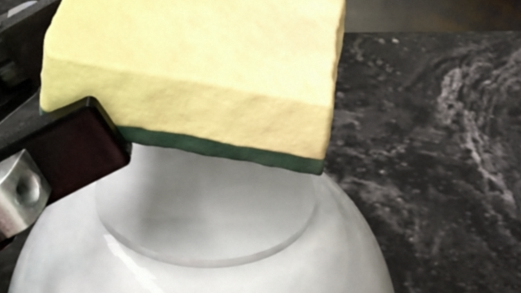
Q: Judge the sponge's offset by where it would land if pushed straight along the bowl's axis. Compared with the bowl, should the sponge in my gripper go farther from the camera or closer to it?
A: It should go farther from the camera.

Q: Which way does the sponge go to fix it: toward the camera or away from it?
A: Away from the camera, 2.6 mm.

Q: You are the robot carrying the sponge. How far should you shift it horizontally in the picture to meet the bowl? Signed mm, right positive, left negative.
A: +4.4 mm

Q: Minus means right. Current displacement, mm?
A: 4.4 mm

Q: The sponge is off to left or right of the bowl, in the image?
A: Left

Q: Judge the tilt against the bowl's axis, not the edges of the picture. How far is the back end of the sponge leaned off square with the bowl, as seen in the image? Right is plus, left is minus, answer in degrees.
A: 6.6°

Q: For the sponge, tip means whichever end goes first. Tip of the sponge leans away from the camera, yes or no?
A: No
